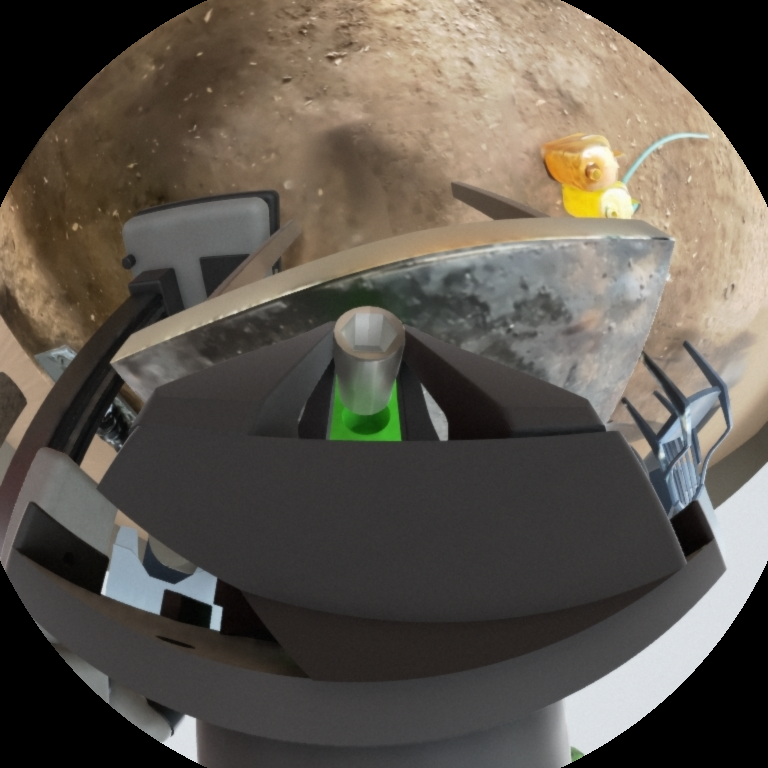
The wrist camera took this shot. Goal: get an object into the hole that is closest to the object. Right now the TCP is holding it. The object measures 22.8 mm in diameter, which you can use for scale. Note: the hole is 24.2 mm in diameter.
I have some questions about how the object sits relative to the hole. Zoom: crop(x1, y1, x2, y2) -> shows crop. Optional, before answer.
crop(230, 300, 460, 530)
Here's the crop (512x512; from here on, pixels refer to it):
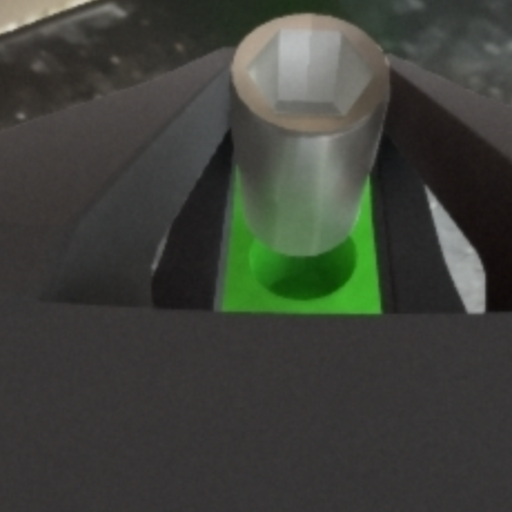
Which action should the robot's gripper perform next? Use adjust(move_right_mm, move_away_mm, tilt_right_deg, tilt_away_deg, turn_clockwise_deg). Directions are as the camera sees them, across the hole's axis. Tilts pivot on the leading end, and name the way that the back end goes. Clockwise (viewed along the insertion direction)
adjust(0.3, 8.1, -3, 14, 0)
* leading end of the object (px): (300, 204)
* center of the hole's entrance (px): (303, 255)
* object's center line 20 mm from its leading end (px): (304, 143)
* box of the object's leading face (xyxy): [241, 155, 359, 258]
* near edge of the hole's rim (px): (304, 300)
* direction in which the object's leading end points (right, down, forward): [-0.09, 0.51, 0.85]
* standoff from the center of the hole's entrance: 25.3 mm
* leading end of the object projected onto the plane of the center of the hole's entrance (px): (302, 284)
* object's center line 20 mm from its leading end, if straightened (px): (298, 121)
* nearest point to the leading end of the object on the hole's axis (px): (301, 174)
